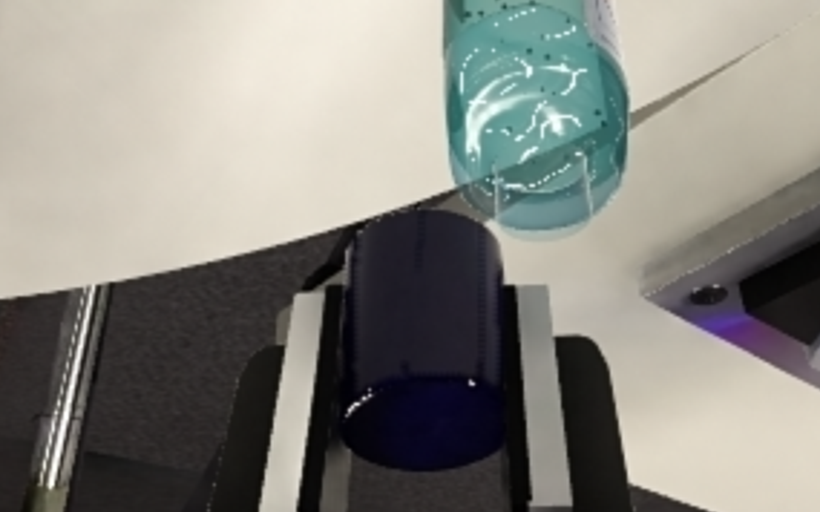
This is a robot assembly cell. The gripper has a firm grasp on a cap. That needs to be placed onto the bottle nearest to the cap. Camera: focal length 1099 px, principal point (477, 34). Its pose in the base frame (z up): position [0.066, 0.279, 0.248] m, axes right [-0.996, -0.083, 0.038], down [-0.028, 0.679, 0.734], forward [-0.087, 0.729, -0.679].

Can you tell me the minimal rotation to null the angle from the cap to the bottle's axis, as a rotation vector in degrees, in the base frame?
[-6, 1, 0]

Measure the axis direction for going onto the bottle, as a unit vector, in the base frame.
[0.00, 0.00, -1.00]

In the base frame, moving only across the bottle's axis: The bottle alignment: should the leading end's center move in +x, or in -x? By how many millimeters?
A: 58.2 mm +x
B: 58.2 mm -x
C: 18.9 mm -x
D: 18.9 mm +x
C

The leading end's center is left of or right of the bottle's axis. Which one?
left

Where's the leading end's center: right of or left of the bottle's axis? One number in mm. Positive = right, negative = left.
-18.0

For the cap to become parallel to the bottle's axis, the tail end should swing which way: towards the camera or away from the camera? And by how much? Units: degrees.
6° away

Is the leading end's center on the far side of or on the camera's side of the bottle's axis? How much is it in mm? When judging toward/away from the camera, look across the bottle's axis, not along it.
9.3 mm to the camera's side

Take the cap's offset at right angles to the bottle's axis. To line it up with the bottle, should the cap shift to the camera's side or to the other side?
the other side

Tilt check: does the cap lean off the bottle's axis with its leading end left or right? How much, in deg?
1° left

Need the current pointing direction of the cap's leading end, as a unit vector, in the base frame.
[0.01, 0.11, -0.99]
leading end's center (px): (424, 258)
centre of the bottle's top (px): (537, 164)
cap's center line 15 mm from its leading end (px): (426, 349)
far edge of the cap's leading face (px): (429, 304)
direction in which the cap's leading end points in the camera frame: [-0.06, -0.65, 0.76]
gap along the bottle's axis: 22.0 mm
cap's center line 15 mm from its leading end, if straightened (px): (424, 356)
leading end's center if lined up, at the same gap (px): (548, 285)
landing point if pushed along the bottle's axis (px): (423, 135)
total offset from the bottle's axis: 20.2 mm
